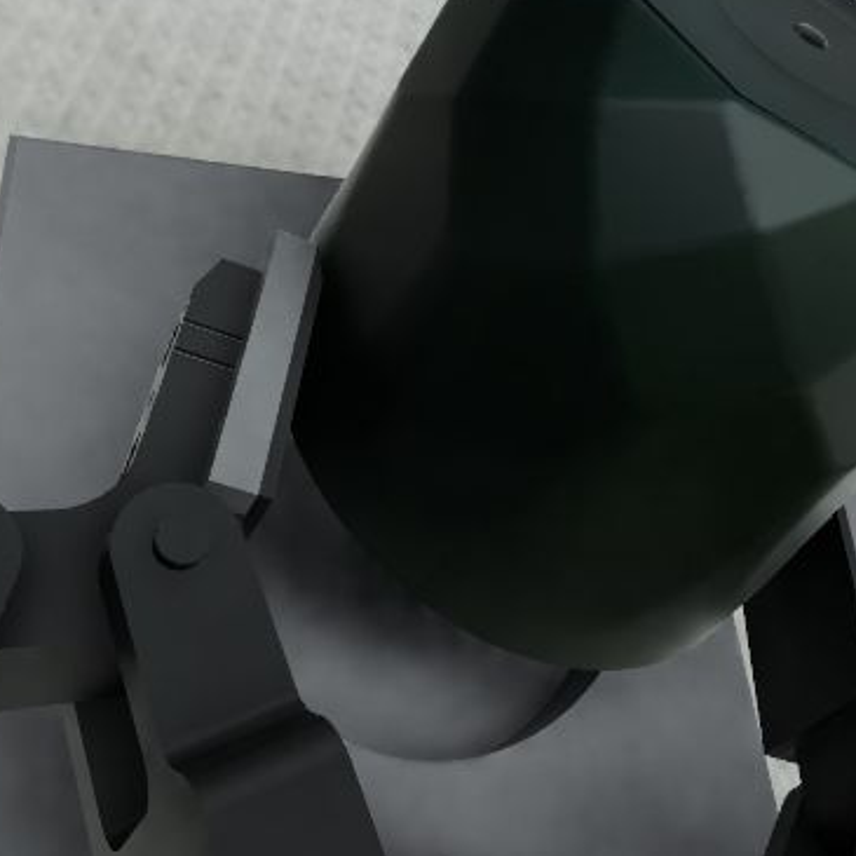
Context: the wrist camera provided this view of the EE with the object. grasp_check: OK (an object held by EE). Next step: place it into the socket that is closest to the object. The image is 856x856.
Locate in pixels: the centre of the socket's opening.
(432, 482)
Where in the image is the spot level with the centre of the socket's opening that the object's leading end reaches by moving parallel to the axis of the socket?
(448, 467)
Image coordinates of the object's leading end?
(531, 394)
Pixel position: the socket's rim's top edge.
(439, 272)
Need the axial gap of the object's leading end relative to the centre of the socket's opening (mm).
32 mm
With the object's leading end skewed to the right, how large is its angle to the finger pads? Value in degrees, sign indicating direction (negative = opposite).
1
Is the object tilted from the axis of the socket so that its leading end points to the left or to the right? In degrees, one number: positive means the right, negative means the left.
-3
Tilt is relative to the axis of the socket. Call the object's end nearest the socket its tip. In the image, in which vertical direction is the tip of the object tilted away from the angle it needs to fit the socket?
Down
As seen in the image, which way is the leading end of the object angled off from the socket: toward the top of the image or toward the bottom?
bottom
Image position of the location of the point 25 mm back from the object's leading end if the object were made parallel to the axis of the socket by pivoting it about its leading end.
(617, 318)
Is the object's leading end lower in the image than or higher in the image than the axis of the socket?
Higher
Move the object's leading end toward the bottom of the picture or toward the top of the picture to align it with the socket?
Down
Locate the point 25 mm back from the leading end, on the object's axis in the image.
(618, 280)
